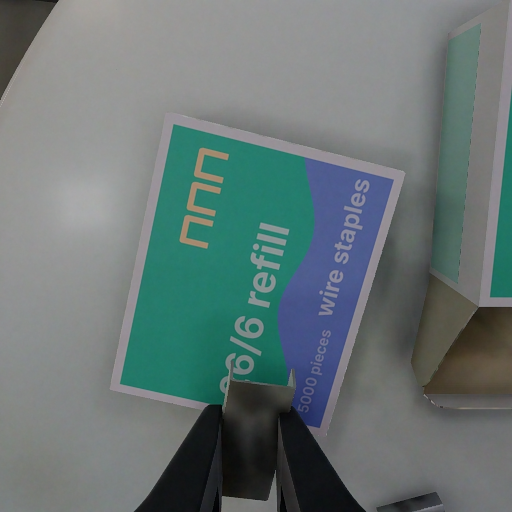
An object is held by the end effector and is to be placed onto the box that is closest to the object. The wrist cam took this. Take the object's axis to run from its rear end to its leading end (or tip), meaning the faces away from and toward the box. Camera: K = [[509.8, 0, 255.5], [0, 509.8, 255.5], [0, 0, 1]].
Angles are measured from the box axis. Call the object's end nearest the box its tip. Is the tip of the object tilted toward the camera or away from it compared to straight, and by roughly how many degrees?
Toward the camera, 14°
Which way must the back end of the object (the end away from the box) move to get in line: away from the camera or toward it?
Toward it
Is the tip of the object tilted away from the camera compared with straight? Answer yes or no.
no
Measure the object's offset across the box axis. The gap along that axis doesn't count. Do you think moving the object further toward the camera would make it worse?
No
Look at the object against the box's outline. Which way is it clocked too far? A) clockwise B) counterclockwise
B
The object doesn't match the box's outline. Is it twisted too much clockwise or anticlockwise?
anticlockwise
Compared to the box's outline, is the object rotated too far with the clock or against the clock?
against
